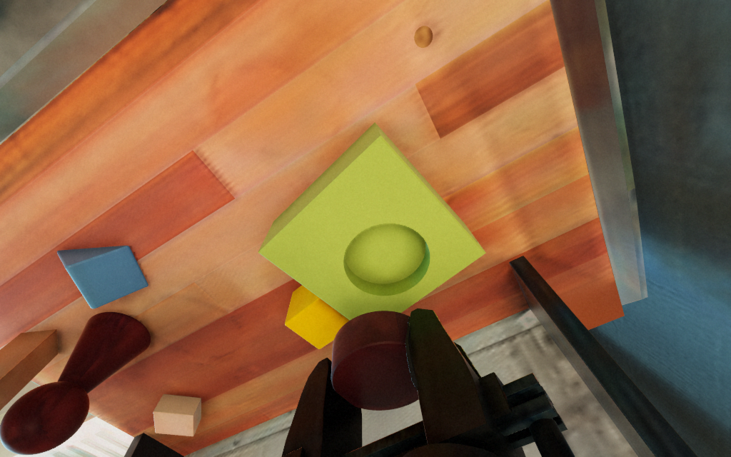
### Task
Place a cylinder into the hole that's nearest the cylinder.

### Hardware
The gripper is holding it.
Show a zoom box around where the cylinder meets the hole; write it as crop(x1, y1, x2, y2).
crop(240, 150, 480, 390)
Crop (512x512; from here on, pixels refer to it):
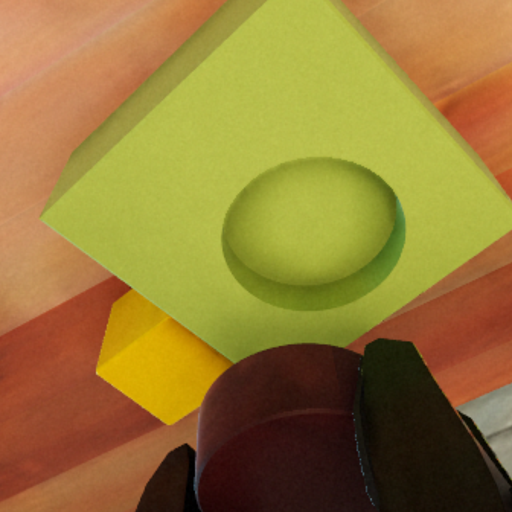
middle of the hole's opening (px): (314, 239)
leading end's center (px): (299, 416)
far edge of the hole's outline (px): (323, 310)
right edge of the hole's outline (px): (406, 226)
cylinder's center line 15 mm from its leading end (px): (307, 483)
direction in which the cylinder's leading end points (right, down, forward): [-0.05, -0.47, 0.88]
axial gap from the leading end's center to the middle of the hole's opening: 30 mm
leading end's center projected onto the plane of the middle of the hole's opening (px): (289, 315)
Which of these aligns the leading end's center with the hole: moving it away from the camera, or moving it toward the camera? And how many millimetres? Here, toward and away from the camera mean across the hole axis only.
toward, 21 mm
